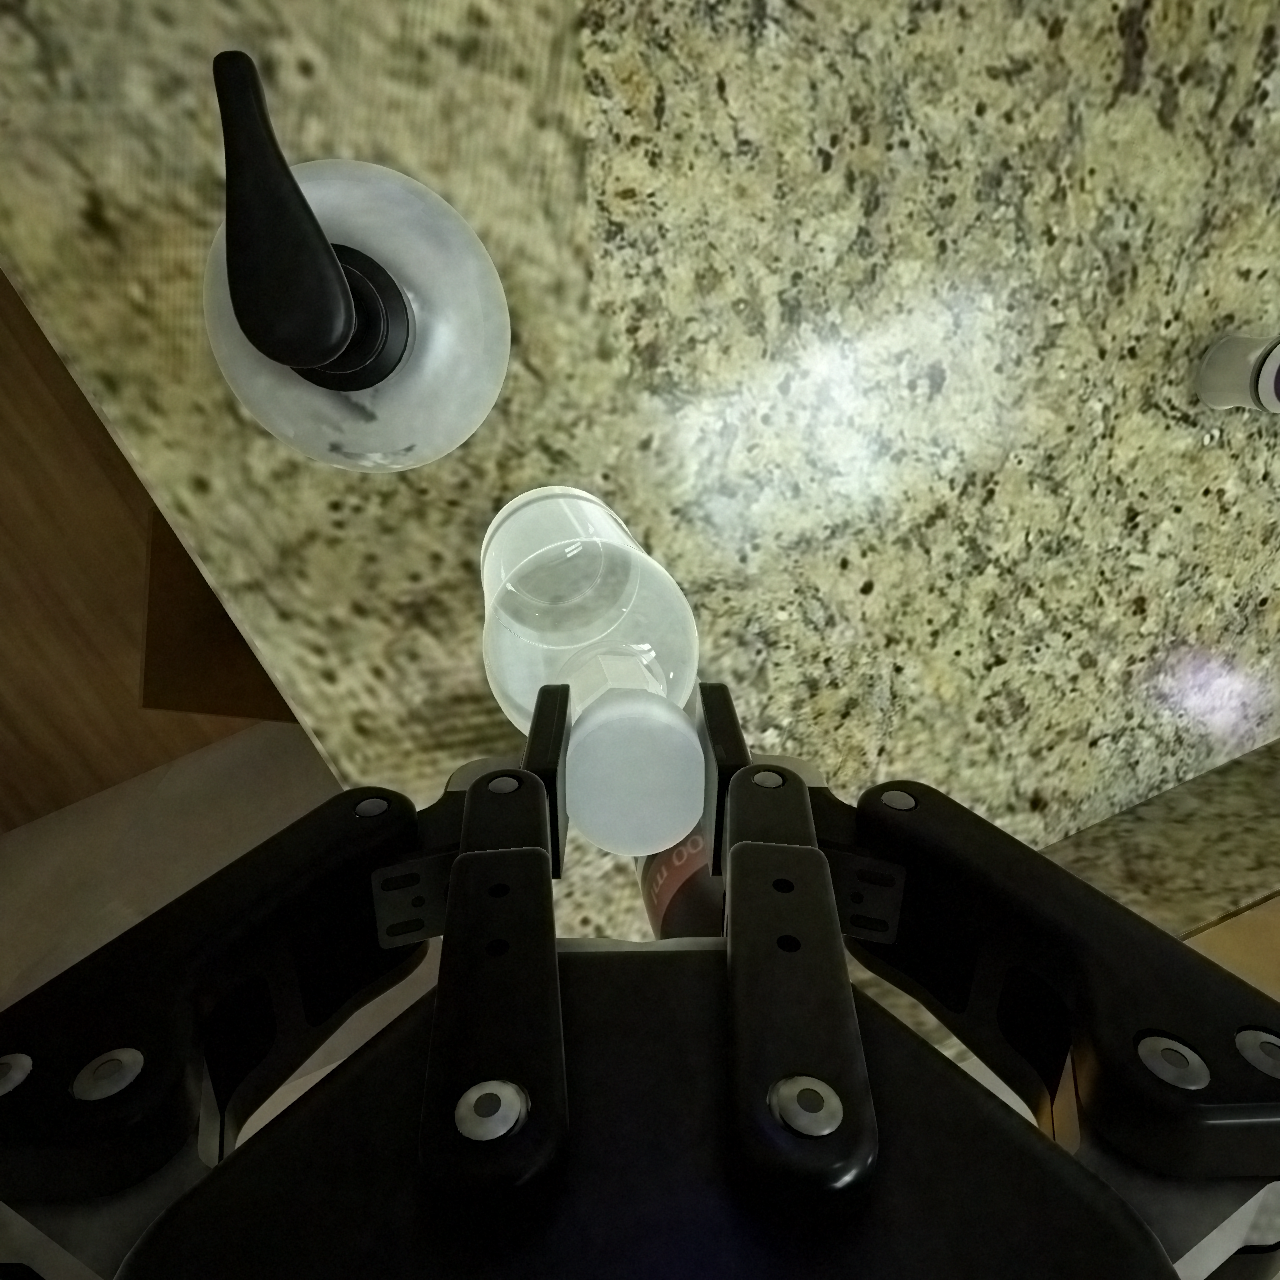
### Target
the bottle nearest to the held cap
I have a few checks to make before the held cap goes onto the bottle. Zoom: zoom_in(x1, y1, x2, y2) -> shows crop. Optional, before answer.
zoom_in(500, 630, 710, 840)
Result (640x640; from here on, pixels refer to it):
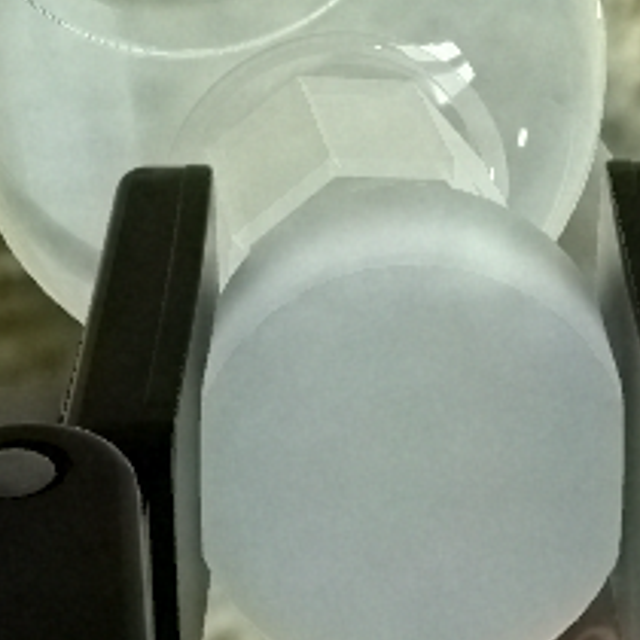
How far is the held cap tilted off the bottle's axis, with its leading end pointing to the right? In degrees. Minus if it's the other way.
6
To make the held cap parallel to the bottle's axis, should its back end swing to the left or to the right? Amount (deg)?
6° right
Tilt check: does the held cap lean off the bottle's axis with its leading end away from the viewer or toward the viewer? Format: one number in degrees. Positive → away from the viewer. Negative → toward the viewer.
13
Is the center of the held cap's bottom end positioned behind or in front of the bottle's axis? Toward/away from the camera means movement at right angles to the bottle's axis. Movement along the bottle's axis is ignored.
behind
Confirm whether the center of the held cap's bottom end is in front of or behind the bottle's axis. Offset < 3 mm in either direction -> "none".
none
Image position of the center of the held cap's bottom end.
[406, 385]
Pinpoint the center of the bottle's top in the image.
[376, 299]
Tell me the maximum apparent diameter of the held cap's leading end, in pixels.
418
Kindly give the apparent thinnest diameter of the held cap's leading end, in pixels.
397
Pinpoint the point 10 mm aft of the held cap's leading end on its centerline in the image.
[409, 435]
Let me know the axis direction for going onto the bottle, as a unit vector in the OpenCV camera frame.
[-0.20, -0.34, 0.92]
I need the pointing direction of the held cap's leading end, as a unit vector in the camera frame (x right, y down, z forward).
[-0.03, -0.18, 0.98]
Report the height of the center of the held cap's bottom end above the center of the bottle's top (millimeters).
9.6
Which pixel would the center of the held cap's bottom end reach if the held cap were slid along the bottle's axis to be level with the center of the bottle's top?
[381, 322]
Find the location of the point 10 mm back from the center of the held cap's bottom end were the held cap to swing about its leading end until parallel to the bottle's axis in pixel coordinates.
[436, 459]
